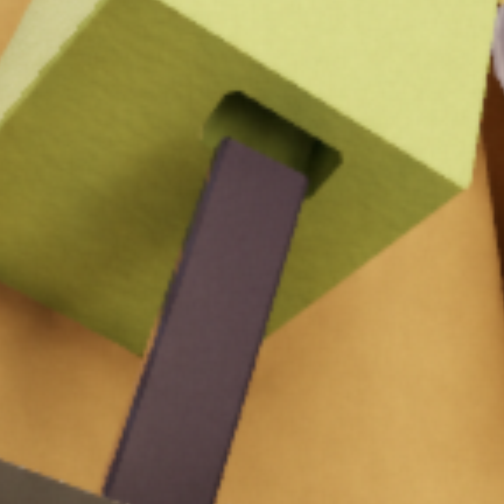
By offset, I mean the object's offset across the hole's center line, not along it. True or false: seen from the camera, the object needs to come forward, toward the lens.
False
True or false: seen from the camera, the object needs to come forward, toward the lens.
False
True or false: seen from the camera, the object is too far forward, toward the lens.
True
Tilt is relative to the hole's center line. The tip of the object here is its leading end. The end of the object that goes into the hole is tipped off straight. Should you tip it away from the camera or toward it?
away
